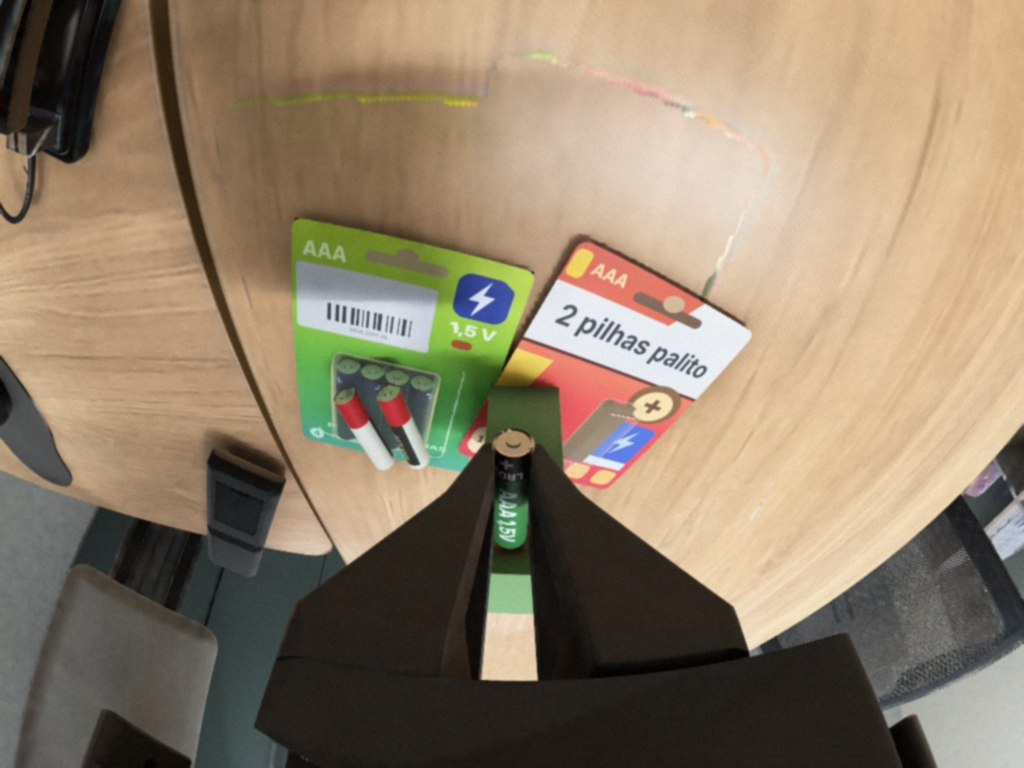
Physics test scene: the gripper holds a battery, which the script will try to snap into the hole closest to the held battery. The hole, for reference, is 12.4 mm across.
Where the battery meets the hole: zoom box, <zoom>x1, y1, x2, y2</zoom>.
<zoom>450, 450, 580, 580</zoom>
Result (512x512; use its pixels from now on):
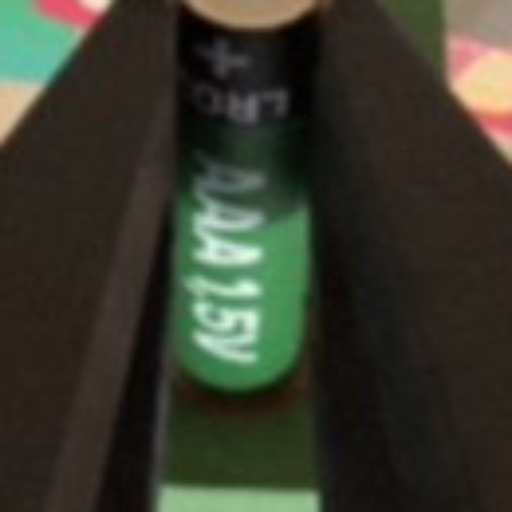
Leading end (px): (236, 337)
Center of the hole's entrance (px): (240, 343)
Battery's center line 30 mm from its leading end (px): (244, 106)
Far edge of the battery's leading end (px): (239, 284)
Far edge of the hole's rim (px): (244, 277)
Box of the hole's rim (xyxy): [162, 277, 317, 412]
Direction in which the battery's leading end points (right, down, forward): [-0.02, 0.77, 0.64]
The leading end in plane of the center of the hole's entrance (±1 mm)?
Yes
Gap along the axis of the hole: 0.5 mm
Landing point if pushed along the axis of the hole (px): (236, 340)
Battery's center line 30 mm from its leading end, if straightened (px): (248, 128)
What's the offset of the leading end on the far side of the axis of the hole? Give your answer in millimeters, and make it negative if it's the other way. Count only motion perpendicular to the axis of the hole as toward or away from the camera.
0.3
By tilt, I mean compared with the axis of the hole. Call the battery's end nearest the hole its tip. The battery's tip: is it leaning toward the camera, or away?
toward
